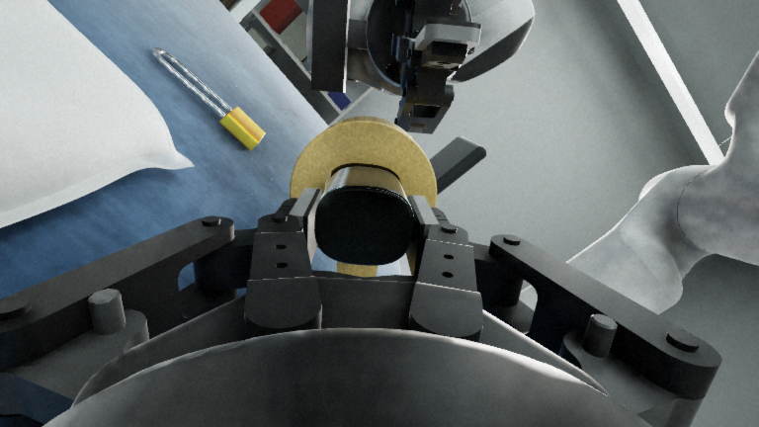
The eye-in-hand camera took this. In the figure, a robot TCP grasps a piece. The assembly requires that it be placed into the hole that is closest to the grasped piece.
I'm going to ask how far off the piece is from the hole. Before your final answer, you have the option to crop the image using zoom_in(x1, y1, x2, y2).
zoom_in(310, 110, 450, 250)
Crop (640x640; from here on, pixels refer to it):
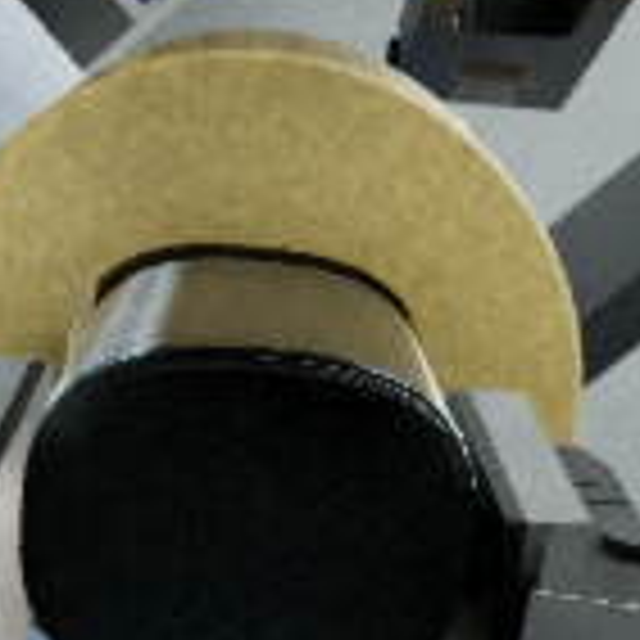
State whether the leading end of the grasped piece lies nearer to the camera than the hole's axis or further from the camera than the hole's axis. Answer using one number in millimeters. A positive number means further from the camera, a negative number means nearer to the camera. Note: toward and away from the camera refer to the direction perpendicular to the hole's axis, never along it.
0.3
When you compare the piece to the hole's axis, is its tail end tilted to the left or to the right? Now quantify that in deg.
1 degree right
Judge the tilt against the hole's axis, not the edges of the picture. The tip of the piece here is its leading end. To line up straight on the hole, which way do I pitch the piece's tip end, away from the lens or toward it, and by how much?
Toward the lens, 3°
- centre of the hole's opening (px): [244, 395]
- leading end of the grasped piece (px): [248, 403]
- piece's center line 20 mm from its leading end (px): [248, 448]
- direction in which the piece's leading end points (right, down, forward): [-0.04, -0.26, 0.96]
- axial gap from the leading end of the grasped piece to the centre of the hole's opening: 1.9 mm
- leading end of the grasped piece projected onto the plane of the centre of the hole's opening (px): [249, 398]
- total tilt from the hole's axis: 3 degrees
